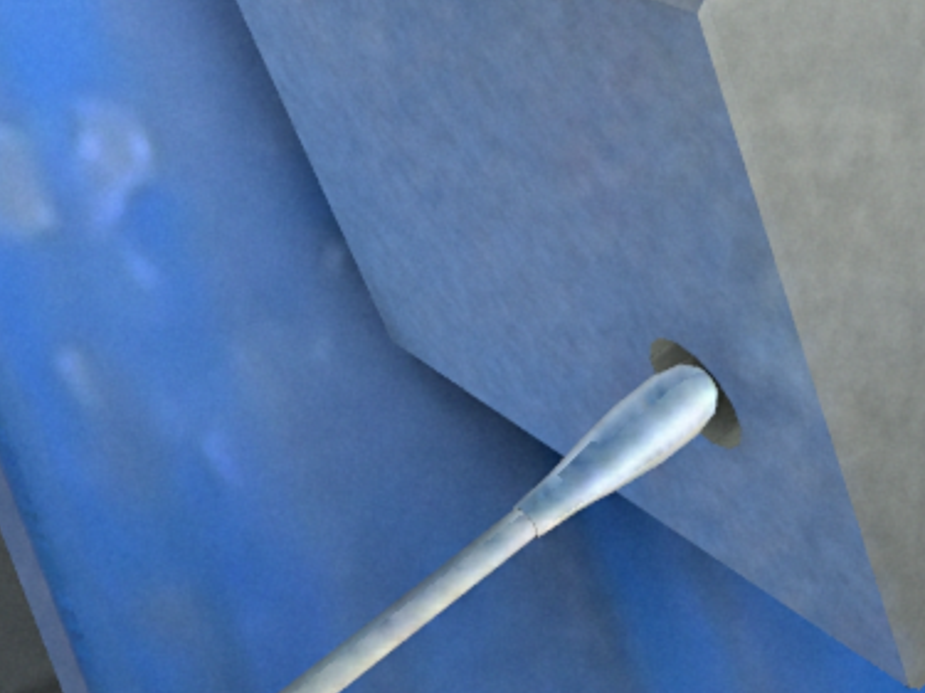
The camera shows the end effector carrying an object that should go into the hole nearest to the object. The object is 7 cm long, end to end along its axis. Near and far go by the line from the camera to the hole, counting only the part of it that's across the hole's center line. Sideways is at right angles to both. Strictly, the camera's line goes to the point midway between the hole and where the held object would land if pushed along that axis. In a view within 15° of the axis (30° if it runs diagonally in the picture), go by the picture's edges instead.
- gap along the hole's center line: 2.3 mm
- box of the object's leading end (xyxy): [685, 353, 729, 406]
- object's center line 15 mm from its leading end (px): [525, 523]
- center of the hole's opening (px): [694, 393]
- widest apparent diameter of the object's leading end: 62 px
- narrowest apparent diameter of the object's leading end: 27 px
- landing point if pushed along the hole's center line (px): [733, 358]

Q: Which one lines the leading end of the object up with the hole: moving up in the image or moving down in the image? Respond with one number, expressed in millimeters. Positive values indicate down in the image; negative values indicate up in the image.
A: 0.2

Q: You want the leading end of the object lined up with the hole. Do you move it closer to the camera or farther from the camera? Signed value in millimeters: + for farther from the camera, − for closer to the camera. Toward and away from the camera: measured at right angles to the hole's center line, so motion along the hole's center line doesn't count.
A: 8.9

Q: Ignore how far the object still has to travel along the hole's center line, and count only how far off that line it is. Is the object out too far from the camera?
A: No

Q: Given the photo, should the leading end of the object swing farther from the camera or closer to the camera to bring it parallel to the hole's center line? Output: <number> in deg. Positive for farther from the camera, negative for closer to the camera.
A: -3

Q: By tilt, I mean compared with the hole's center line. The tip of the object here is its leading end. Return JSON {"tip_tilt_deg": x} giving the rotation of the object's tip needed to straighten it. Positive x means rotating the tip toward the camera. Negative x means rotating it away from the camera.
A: {"tip_tilt_deg": 3}
